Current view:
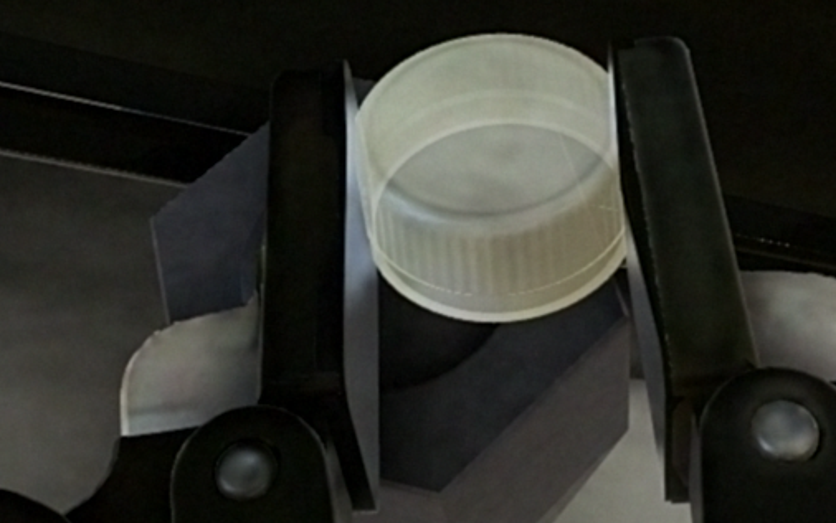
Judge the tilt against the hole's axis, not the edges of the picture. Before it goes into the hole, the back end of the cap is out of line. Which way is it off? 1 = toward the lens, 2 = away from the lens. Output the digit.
2
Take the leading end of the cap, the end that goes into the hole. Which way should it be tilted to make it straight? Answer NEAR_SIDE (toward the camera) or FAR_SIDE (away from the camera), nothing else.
FAR_SIDE
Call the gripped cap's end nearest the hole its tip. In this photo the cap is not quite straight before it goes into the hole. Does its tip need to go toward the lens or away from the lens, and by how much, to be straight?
Away from the lens, 10°
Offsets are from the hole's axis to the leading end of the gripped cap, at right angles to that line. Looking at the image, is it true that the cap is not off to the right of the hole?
No
